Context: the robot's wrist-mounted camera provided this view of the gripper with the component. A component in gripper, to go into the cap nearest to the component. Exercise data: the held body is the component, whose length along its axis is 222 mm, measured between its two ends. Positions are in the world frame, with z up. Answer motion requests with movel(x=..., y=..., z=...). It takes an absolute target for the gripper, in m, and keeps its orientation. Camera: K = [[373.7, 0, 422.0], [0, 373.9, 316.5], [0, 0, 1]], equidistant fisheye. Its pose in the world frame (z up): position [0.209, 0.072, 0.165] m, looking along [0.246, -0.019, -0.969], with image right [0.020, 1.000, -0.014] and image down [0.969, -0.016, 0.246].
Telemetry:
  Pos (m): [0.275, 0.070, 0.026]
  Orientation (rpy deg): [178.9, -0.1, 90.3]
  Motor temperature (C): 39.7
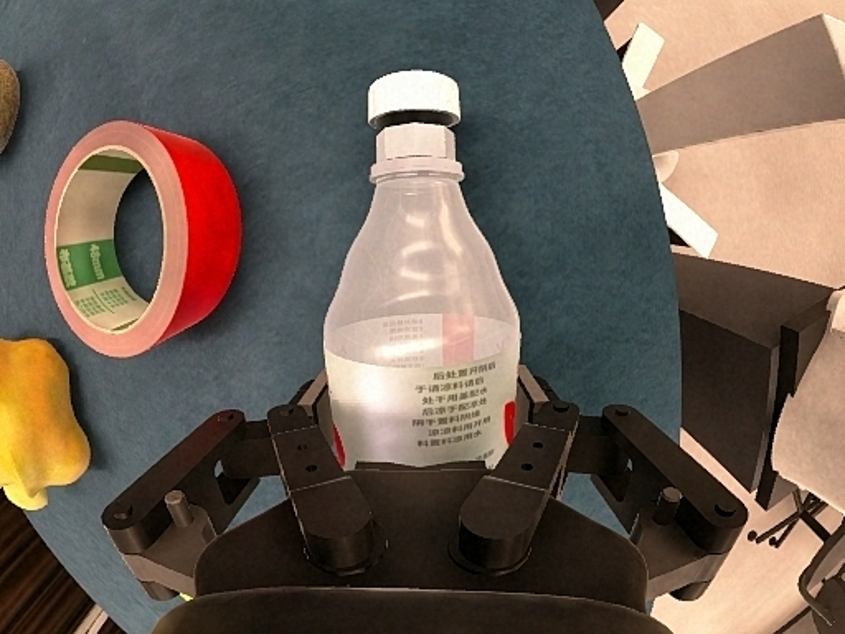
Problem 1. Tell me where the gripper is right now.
[0.275, 0.070, 0.026]
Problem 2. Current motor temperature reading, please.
39.7 C
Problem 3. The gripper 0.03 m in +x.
movel(x=0.305, y=0.070, z=0.026)
